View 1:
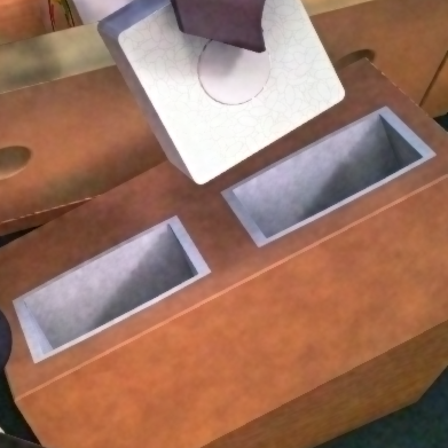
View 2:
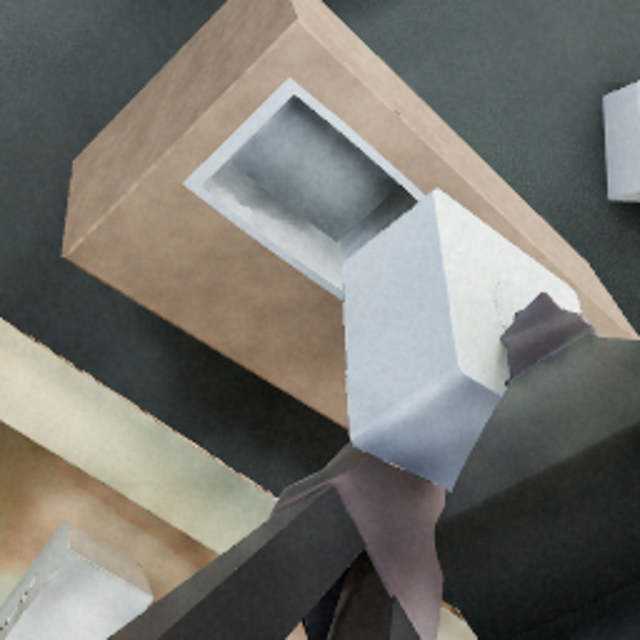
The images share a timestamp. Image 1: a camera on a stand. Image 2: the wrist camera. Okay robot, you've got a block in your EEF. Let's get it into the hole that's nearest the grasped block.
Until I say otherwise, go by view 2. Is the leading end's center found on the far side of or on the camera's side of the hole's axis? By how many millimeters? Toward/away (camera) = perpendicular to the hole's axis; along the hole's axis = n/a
Far side, 6.0 mm
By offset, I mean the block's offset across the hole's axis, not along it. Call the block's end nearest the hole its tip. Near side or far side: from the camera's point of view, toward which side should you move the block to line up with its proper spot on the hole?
Near side
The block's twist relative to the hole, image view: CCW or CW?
CCW
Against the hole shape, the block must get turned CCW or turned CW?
CW
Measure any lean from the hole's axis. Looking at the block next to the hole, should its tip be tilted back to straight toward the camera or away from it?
Its tip should be tilted back away from the camera.
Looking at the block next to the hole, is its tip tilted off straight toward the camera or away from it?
Its tip is tilted off toward the camera.
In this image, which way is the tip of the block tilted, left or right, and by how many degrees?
Right, 11 degrees
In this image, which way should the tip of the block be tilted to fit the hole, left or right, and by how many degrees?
Left, 11 degrees
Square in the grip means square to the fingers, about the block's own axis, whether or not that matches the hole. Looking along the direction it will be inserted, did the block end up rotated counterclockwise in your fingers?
Yes
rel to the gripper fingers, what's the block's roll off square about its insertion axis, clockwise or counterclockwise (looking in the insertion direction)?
counterclockwise
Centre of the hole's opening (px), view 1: (324, 174)
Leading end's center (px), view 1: (257, 132)
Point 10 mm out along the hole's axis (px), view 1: (311, 141)
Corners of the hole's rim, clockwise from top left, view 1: (231, 189), (378, 112), (424, 158), (267, 239)
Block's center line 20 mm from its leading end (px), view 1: (216, 54)
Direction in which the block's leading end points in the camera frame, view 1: [0.48, 0.81, 0.33]
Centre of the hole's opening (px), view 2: (327, 205)
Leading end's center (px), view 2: (463, 274)
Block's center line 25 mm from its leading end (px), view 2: (482, 389)
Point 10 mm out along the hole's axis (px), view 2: (335, 232)
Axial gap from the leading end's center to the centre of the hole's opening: 28.3 mm
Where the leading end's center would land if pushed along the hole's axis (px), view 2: (424, 195)
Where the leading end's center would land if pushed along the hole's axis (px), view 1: (297, 228)
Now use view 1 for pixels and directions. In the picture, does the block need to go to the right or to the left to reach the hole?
It needs to go to the right.
